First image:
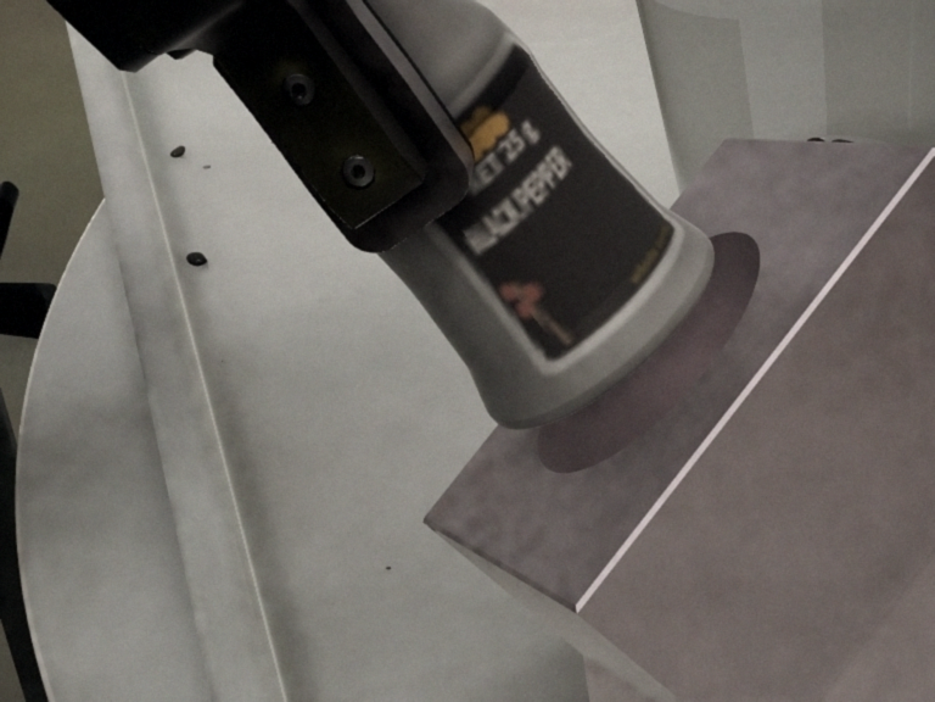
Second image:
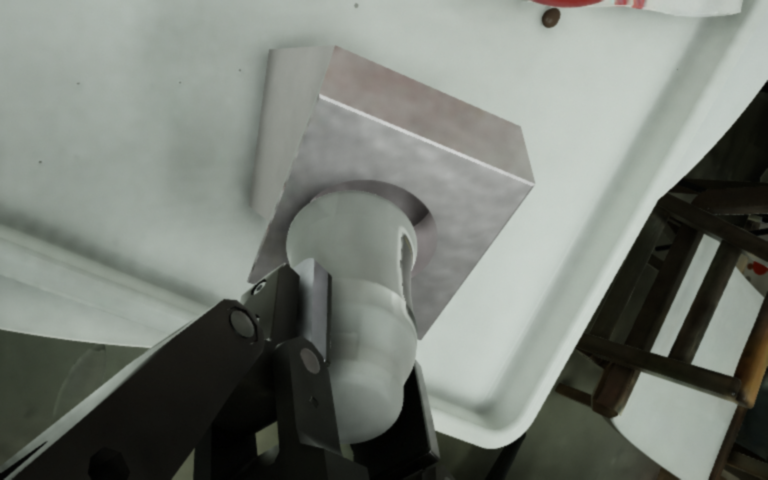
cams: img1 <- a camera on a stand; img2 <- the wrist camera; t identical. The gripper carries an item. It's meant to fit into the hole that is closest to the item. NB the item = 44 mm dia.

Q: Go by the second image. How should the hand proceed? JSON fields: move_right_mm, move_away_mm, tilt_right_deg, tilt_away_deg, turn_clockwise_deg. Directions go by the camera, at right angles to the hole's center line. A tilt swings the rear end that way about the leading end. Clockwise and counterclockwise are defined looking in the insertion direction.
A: {"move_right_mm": 5.1, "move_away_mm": -0.2, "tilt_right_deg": -4, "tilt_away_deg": 6, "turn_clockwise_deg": 0}
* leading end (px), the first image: [603, 333]
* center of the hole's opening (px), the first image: [645, 350]
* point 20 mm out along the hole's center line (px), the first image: [555, 269]
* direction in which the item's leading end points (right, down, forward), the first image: [0.63, 0.71, 0.32]
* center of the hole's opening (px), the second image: [368, 237]
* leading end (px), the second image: [352, 246]
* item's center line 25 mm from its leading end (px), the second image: [349, 292]
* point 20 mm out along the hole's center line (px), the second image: [363, 277]
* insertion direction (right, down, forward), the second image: [0.06, -0.63, 0.77]
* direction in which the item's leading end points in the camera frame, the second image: [-0.02, -0.55, 0.83]
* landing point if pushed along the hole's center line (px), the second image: [353, 236]
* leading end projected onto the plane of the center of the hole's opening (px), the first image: [628, 355]
